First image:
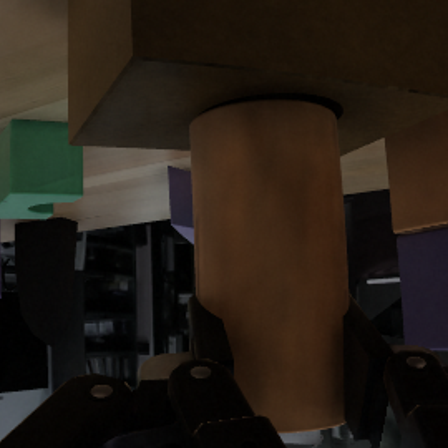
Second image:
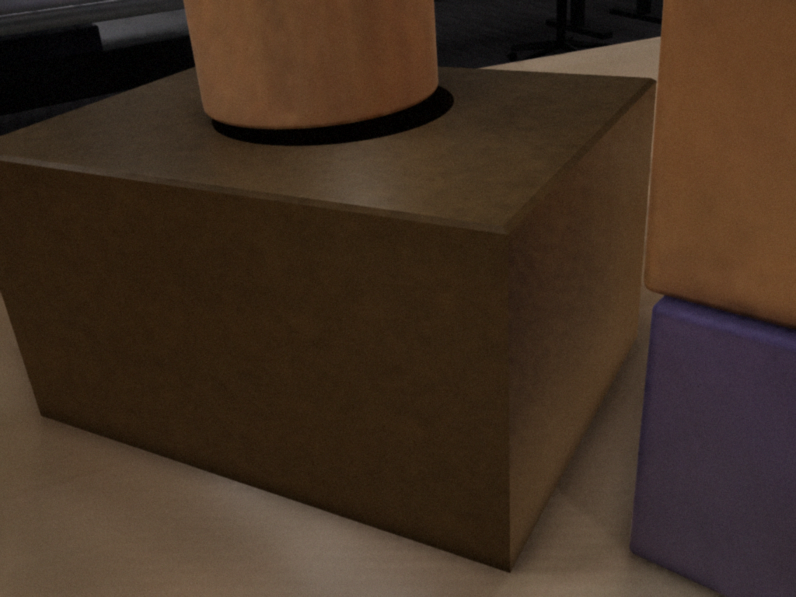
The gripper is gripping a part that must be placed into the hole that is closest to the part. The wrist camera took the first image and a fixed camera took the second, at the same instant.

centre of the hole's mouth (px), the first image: (269, 118)
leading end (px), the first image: (262, 122)
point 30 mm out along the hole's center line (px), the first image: (278, 232)
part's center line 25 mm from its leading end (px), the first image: (268, 218)
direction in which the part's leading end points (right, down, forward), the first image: [-0.02, -0.99, 0.13]
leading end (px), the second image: (322, 95)
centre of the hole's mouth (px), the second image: (333, 107)
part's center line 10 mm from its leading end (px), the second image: (314, 31)
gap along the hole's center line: 1.6 mm
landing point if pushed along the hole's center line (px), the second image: (323, 104)
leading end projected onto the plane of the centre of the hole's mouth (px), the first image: (262, 116)
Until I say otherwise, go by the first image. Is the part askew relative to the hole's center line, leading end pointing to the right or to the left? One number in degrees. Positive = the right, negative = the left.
1
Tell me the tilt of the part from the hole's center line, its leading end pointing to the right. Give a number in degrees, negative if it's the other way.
1
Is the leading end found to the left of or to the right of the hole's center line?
left
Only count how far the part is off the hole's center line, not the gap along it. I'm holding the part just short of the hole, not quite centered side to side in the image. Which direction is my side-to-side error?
Leftward.
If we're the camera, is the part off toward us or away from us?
toward us
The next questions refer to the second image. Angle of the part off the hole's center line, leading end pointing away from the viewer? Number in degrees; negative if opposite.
0
